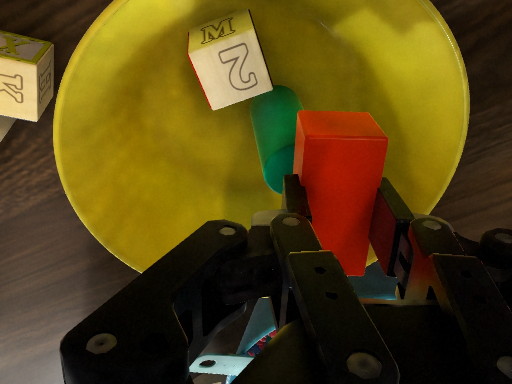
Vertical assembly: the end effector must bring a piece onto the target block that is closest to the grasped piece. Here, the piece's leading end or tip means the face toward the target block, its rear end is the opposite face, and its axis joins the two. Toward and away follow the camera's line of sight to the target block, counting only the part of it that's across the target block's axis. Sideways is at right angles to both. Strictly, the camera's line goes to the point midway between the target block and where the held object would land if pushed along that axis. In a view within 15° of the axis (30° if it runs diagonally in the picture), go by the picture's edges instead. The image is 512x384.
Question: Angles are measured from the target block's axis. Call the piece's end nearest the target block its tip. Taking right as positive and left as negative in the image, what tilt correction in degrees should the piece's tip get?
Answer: -2.4°

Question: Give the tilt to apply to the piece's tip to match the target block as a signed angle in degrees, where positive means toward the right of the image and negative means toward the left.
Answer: -2.4°

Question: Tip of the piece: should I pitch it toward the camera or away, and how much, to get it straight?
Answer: Toward, 11.6°

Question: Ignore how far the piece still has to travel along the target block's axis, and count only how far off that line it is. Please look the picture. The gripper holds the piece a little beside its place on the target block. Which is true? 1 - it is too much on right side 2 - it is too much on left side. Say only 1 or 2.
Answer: 1
